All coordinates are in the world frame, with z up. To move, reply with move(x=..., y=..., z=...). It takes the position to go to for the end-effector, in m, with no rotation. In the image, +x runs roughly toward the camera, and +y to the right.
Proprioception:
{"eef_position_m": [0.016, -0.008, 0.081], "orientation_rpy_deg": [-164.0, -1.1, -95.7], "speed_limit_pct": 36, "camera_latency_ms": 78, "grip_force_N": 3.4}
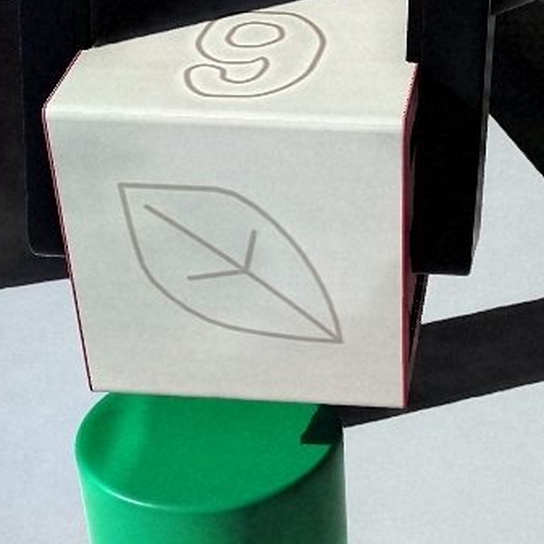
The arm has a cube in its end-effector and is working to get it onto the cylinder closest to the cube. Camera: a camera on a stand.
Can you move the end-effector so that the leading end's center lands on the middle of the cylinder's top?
move(x=0.017, y=-0.015, z=0.069)

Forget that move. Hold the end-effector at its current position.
move(x=0.016, y=-0.008, z=0.081)
